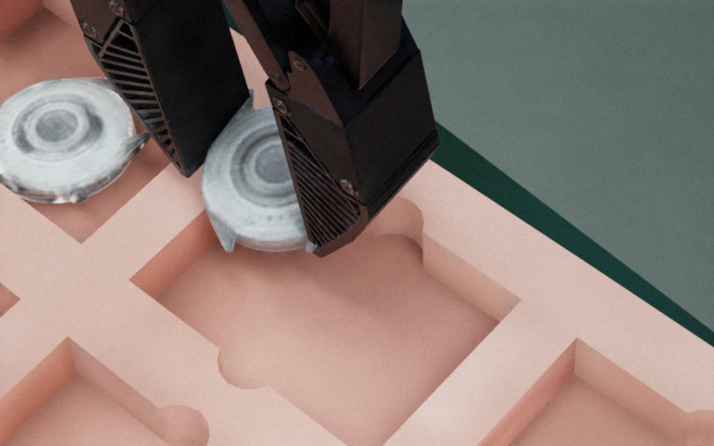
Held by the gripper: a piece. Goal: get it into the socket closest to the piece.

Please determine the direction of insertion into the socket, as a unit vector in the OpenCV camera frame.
[0.05, 0.62, 0.78]
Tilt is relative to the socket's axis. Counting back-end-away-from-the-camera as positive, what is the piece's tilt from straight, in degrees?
-7 degrees
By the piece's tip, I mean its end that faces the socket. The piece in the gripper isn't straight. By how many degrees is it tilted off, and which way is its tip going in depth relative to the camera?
7°, tip away from the camera
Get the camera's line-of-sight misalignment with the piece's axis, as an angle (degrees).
33 deg
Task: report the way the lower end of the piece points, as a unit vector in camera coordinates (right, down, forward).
[0.16, 0.50, 0.85]
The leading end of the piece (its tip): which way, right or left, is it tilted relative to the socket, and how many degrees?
Right, 7°
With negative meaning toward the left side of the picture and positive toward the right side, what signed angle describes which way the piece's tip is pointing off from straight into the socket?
+7°
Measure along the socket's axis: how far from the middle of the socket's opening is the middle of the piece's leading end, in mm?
8.0 mm
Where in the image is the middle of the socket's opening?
x=322, y=289
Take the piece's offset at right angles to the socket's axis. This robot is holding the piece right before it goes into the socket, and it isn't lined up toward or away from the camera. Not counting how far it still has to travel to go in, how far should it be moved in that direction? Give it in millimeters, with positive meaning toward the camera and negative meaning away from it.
+29.3 mm
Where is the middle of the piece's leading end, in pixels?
x=285, y=184
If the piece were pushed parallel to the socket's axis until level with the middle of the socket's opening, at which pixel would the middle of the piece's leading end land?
x=287, y=204
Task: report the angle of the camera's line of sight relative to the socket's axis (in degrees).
37 deg
